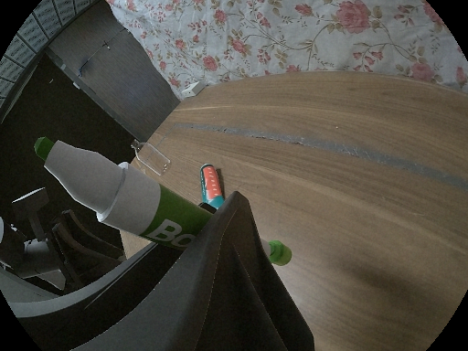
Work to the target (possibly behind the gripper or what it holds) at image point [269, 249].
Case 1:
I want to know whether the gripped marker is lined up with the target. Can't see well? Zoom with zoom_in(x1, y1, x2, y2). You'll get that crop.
zoom_in(210, 200, 310, 300)
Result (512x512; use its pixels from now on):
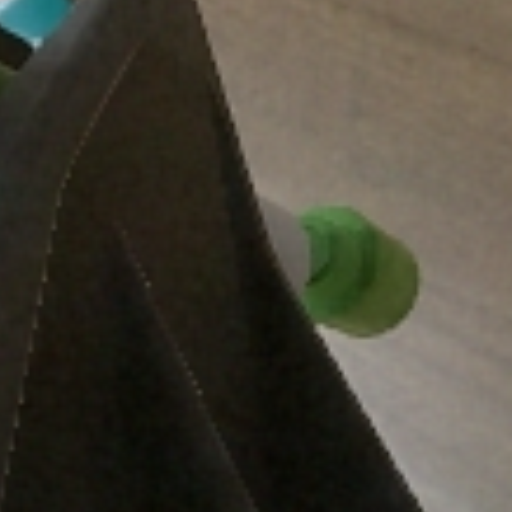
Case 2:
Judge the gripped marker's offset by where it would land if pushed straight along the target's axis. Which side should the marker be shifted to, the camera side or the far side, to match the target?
The camera side, 1.1 mm.
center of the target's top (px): [305, 252]
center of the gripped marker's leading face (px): [247, 265]
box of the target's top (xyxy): [268, 214, 342, 290]
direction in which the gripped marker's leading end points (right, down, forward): [0.52, 0.48, 0.71]
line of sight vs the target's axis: 25 degrees
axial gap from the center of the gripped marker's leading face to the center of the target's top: 10.9 mm
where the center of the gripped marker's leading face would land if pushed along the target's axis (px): [281, 281]
